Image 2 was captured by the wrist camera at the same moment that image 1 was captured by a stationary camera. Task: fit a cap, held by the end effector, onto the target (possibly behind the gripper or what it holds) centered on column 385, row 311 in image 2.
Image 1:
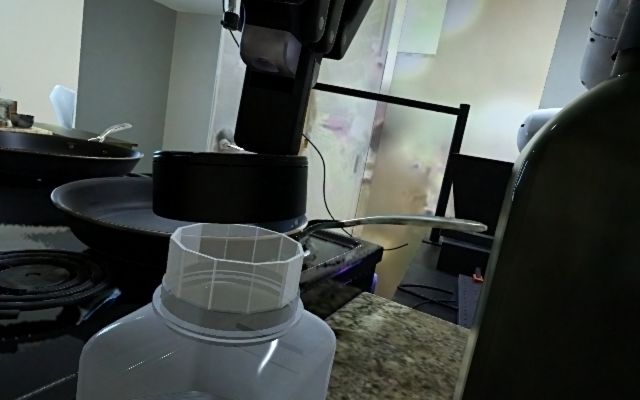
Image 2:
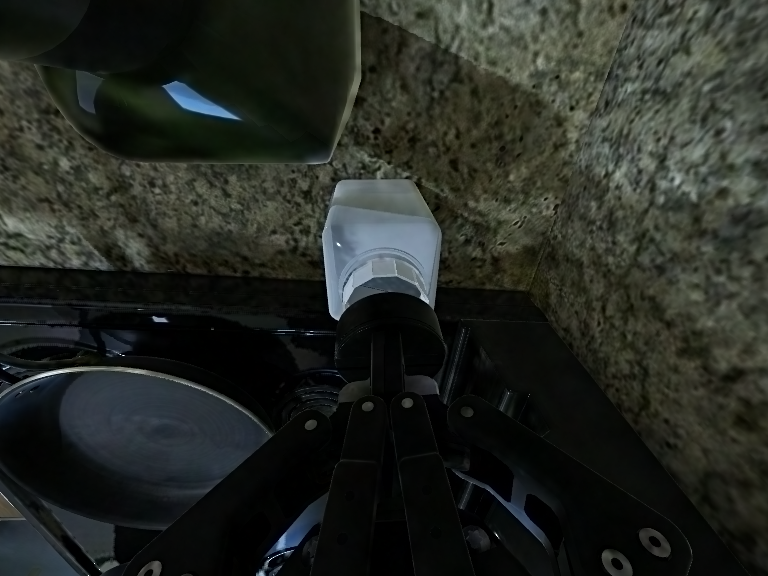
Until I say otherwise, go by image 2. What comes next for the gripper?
Tilt the cap's back end 8.1° towards the camera, pivoting on its leading end. Move the cap 5.0 mm towards the camera. Then slide it straight on.
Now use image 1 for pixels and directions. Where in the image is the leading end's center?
[232, 211]
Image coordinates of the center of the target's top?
[240, 240]
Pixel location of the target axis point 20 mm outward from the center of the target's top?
[247, 188]
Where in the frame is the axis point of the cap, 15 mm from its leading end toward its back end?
[233, 171]
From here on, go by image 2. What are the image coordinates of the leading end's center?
[387, 330]
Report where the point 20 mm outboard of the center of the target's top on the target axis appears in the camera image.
[388, 334]
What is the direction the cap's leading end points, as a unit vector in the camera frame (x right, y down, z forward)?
[-0.07, -0.63, 0.77]
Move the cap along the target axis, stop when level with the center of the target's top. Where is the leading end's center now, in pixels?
[386, 318]
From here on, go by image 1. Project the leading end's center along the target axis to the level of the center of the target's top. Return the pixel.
[228, 237]
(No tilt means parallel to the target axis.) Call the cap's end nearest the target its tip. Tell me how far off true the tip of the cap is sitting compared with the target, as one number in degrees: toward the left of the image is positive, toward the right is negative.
-7.1°
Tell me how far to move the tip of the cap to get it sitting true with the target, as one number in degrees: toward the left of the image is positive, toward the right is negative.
7.1°
